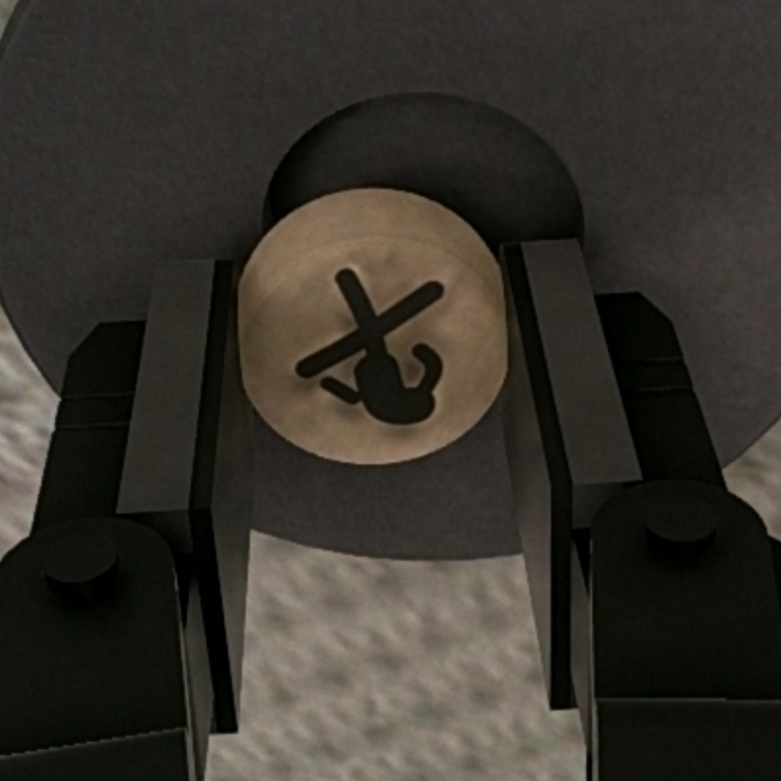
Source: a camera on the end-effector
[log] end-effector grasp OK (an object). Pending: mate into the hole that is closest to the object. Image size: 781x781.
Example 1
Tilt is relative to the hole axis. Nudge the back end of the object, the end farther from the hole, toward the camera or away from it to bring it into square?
Away from it
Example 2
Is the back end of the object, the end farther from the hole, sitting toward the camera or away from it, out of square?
Toward the camera
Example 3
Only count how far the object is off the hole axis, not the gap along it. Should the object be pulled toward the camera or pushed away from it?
pulled
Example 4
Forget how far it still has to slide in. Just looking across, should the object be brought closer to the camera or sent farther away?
closer
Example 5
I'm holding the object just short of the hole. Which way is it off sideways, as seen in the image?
Left.
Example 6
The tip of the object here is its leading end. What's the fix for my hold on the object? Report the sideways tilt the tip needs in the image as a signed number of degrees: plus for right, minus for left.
5°
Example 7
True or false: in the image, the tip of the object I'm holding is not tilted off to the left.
False
